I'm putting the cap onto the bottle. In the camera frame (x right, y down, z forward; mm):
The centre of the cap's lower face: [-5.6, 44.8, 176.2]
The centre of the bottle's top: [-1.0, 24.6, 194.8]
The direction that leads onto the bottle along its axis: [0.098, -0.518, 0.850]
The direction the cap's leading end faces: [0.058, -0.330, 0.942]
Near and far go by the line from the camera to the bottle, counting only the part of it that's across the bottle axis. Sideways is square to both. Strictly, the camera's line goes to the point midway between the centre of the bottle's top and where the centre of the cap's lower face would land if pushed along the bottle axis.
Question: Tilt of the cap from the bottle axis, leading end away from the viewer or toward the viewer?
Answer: away

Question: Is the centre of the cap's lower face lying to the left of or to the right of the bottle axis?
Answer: left

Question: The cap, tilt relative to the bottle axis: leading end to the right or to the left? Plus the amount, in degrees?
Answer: 1° left

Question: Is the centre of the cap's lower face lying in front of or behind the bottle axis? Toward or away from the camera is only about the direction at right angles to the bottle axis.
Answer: behind
